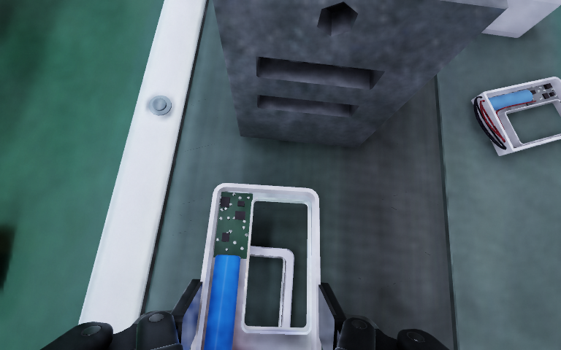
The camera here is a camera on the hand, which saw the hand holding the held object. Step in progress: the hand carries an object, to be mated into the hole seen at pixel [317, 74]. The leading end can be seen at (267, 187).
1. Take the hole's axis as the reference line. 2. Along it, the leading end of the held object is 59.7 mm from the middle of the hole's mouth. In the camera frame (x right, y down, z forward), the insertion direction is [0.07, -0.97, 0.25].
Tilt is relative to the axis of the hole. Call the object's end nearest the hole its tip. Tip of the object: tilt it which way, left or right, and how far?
2° to the right

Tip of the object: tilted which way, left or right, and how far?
2° to the left

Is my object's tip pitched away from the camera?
Yes.

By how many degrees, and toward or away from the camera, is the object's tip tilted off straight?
4 degrees, away from the camera.

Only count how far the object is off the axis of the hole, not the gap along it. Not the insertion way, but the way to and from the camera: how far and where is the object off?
31.3 mm too far from the camera

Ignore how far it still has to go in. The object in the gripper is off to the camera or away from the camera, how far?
Away from the camera, 31.3 mm.

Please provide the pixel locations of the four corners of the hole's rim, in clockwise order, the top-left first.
(255, 56), (385, 71), (371, 89), (256, 77)

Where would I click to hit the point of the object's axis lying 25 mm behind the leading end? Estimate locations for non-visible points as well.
(264, 228)

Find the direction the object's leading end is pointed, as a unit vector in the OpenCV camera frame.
[0.04, -0.95, 0.32]

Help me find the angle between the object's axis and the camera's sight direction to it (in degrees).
75°

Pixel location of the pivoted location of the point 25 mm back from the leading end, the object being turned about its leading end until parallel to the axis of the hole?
(263, 229)

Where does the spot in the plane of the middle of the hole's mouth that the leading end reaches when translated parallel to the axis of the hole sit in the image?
(274, 101)

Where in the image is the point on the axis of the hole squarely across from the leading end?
(313, 178)
